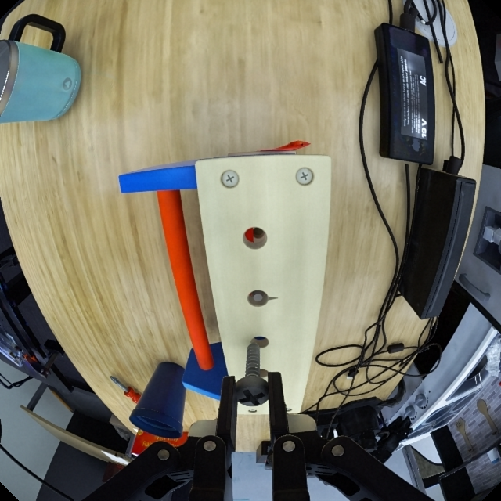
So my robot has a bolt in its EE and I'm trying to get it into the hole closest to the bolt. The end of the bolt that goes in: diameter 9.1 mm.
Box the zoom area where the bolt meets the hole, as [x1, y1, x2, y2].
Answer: [200, 320, 300, 420]
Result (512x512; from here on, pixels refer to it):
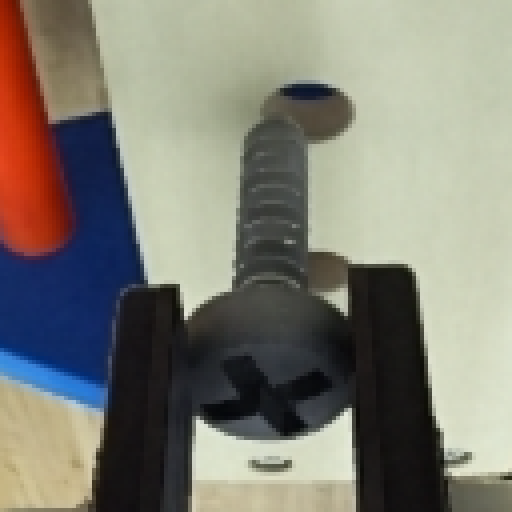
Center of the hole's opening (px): (308, 114)
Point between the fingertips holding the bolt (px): (263, 325)
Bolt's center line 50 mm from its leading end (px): (266, 397)
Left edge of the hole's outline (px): (265, 113)
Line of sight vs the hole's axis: 48 deg
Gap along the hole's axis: 3 mm
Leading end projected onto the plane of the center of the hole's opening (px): (276, 114)
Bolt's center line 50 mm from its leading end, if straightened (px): (267, 443)
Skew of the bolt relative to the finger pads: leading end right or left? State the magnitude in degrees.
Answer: Right, 1 deg
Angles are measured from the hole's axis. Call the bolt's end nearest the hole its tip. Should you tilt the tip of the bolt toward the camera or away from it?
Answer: toward
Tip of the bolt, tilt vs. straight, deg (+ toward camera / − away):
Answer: -11°
